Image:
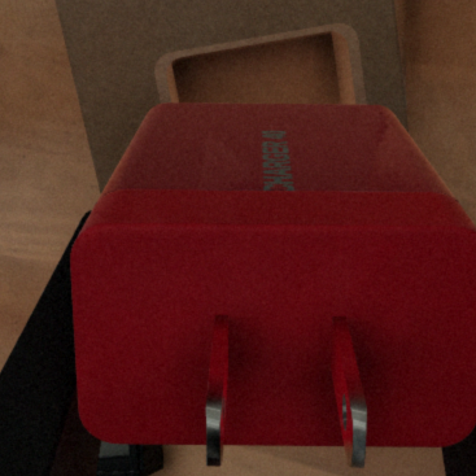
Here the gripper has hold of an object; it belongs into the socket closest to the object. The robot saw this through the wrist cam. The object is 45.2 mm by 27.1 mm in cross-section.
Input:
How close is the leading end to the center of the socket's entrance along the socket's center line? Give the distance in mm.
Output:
Can't tell exactly when looking along the axis: roughly 50 to 70 mm. A side view would help.
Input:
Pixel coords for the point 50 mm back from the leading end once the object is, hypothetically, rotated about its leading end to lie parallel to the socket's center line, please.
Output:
(308, 321)
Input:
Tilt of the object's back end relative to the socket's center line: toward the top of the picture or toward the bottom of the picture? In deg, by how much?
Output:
up, 1°
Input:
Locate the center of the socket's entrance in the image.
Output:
(263, 98)
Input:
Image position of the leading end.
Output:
(270, 174)
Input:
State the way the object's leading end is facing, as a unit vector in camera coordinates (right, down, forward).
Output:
[0.00, -0.24, 0.97]
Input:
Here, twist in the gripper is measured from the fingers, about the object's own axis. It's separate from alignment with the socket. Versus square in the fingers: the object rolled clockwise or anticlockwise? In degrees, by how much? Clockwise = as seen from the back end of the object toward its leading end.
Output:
anticlockwise, 1°
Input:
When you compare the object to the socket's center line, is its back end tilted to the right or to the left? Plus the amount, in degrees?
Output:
left, 4°
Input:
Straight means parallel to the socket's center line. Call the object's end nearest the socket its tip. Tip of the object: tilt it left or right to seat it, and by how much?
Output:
Left by 4°
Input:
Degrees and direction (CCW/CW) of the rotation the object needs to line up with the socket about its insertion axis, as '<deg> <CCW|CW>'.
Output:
10 CCW
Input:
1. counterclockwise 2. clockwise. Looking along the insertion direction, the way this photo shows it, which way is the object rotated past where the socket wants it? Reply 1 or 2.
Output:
2
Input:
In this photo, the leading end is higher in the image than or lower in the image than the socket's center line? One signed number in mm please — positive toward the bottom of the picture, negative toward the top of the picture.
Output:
-0.2
